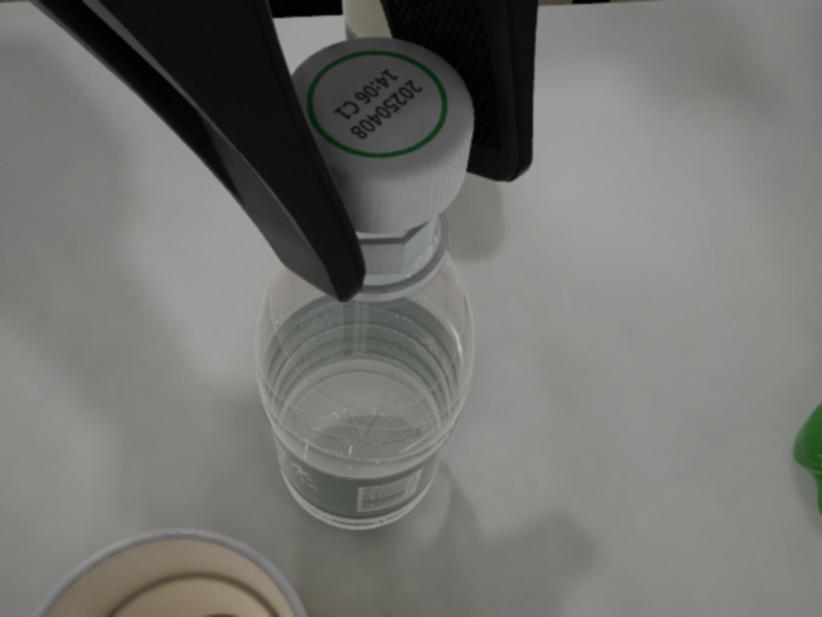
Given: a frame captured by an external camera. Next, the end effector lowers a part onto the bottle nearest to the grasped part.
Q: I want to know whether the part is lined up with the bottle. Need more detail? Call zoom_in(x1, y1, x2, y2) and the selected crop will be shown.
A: zoom_in(220, 50, 510, 340)
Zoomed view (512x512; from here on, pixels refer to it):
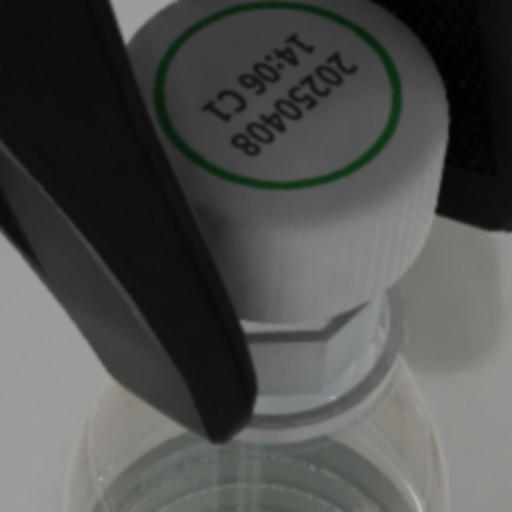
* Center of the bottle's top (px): (274, 245)
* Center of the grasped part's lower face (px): (276, 193)
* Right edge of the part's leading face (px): (434, 202)
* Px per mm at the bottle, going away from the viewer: 7.5
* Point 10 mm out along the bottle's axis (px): (277, 186)
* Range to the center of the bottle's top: 14.7 cm
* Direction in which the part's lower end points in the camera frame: [-0.06, 0.47, 0.88]
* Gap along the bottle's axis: 13 mm
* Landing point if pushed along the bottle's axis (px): (271, 272)
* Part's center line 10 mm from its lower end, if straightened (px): (280, 124)
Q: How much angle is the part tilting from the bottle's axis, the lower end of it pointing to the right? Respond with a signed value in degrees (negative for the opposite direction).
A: 1.1
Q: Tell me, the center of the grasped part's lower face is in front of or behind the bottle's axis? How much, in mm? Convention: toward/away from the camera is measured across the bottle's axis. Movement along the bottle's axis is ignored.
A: In front, 4 mm
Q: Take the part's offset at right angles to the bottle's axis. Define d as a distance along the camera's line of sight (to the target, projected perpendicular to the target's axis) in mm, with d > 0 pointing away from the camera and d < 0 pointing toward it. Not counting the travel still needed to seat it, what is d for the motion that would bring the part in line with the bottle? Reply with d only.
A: 4
